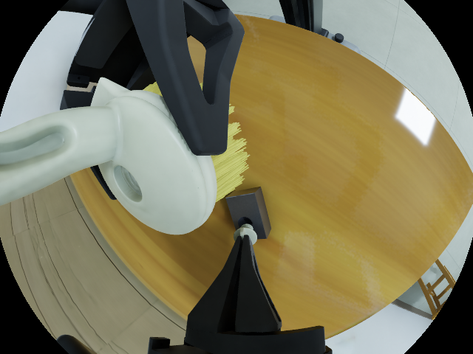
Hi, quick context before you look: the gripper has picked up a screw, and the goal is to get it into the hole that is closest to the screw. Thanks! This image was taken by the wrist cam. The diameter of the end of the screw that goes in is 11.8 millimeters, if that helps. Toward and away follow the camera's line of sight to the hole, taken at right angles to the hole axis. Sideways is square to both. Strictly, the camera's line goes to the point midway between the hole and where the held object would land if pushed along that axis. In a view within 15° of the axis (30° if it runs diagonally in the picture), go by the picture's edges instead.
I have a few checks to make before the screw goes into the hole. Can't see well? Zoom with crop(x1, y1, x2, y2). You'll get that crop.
crop(210, 180, 310, 280)
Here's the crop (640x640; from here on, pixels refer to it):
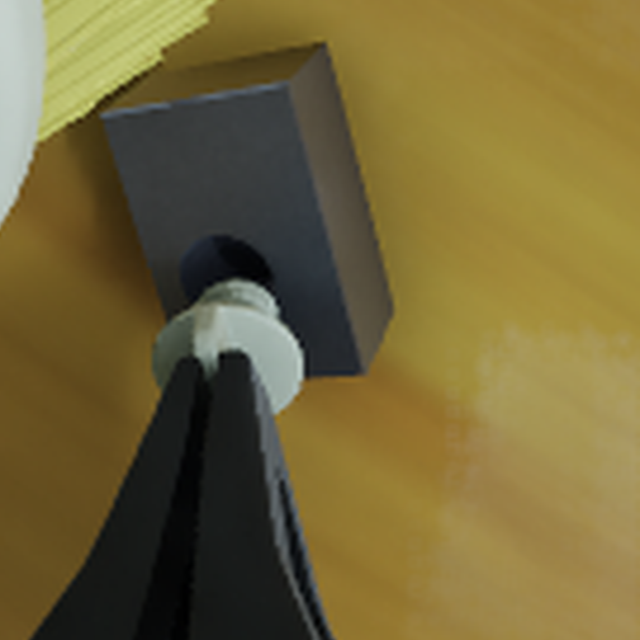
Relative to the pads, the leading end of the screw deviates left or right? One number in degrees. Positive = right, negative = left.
-1
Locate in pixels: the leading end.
(238, 308)
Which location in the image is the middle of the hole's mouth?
(226, 280)
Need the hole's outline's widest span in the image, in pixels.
101 px
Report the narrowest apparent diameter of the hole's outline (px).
82 px
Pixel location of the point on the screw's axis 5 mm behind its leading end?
(235, 326)
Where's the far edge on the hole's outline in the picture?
(202, 312)
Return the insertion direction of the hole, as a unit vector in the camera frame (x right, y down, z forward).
[0.39, -0.22, 0.89]
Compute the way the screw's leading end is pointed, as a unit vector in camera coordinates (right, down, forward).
[0.14, -0.26, 0.96]
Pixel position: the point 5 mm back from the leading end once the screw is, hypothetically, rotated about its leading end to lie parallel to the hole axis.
(226, 325)
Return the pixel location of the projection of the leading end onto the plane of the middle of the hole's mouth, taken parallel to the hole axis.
(242, 302)
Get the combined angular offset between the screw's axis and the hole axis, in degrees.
15 degrees
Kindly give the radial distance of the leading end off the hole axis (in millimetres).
4.2 mm
